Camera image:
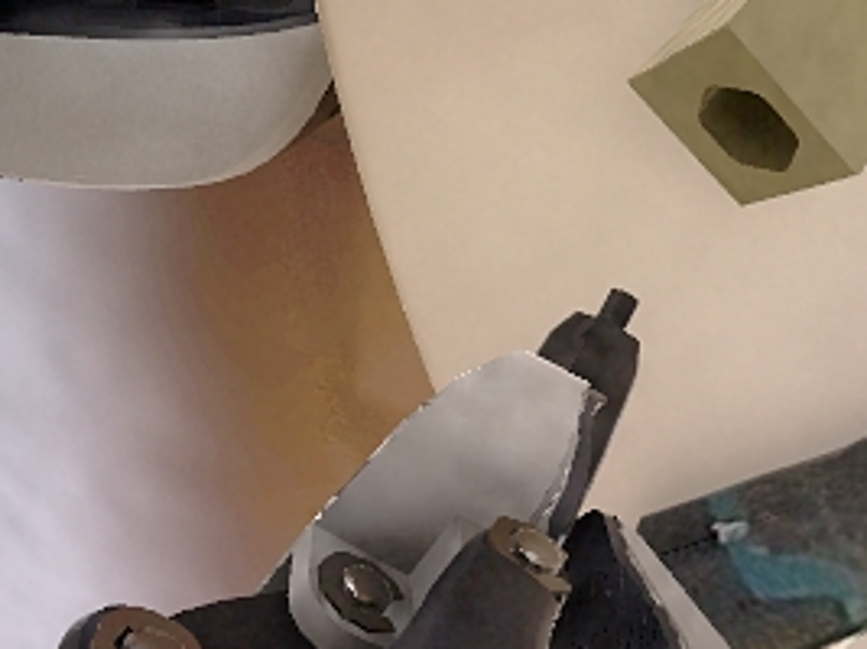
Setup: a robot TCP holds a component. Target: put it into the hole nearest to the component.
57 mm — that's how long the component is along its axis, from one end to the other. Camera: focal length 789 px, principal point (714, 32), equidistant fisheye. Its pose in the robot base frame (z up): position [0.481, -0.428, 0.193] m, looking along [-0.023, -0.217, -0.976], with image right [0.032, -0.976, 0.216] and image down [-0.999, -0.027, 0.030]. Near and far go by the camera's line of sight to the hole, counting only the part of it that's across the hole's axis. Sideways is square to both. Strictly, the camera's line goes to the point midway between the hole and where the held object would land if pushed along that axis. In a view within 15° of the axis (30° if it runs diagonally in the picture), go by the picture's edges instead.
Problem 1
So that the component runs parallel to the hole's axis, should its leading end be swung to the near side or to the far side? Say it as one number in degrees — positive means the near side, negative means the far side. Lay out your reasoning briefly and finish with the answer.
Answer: If it were straight, the component would be seen about 70° from end-on
It's seen about 71° from end-on
Its back end leans 71 - 70 = 1° to the far side, so its leading end points to the near side
Answer: -1

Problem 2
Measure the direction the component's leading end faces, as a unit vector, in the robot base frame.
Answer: [0.68, -0.49, -0.55]

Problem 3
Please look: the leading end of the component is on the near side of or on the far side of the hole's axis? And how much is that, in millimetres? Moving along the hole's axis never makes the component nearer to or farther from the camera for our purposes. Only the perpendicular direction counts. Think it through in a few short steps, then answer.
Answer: Leading end at (625, 296), hole at (746, 129)
Gap along the axis ≈ 35.0 mm
Pushed straight in, it lands at (731, 158)
Its miss has a component of 31.6 px to the far side
Scale that way ≈ 2.99 px/mm
Offset = 31.6 / 2.99 = 10.6 mm
Answer: 10.6 mm to the far side

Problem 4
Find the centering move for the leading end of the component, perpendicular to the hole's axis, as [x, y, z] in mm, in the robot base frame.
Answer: [6.7, -0.5, 8.3]

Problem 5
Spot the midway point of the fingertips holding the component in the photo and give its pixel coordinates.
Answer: (508, 494)

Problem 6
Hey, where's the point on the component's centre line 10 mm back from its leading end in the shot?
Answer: (598, 347)

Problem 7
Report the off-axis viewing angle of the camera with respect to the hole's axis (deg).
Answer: 55

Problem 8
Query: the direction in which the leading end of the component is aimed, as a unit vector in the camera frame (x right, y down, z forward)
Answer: [0.38, -0.68, 0.62]

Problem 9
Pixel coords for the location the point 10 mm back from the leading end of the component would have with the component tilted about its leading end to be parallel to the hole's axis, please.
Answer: (590, 341)

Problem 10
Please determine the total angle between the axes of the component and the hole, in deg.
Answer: 10
